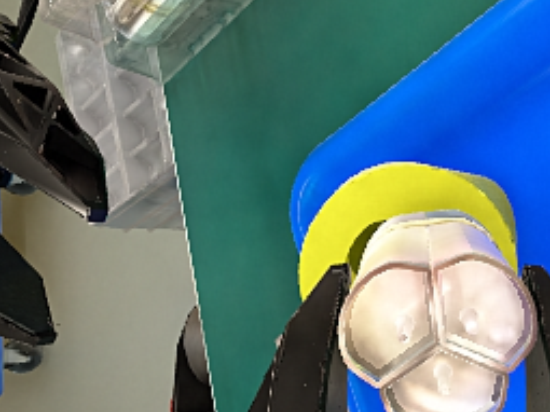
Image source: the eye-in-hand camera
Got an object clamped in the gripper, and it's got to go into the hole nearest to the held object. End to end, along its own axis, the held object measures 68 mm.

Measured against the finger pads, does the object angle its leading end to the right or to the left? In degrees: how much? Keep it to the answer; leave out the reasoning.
0°

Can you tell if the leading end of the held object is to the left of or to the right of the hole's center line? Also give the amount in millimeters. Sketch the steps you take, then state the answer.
Leading end at [432, 276], hole at [410, 277]
Gap along the axis ≈ 17.7 mm
Pushed straight in, it lands at [426, 264]
Its miss has a component of 16.6 px to the right
Scale that way ≈ 3.35 px/mm
Offset = 16.6 / 3.35 = 5.0 mm
So: 5.0 mm right

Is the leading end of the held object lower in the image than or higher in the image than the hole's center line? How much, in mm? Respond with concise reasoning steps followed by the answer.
Leading end at [432, 276], hole at [410, 277]
Gap along the axis ≈ 17.7 mm
Pushed straight in, it lands at [426, 264]
Its miss has a component of 12.3 px toward the top of the picture
Scale that way ≈ 3.31 px/mm
Offset = 12.3 / 3.31 = 3.7 mm
So: 3.7 mm higher

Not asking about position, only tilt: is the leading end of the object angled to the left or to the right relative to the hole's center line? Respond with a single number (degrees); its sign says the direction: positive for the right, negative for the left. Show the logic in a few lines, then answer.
Leading end at [432, 276]
50 mm back along its center line: [437, 324]
If it were straight, that would be at [455, 326]
The difference has a component of 17.5 px to the left
At about 5.13 px/mm, that's 17.5 / 5.13 = 3.4 mm
Its back end leans asin(3.4 / 50) = 4° that way, so its leading end points to the right
So: 4

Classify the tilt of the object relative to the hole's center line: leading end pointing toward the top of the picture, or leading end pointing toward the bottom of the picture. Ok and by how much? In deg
1° down

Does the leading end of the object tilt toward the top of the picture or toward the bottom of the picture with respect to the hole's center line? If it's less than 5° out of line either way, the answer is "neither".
neither
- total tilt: 4°
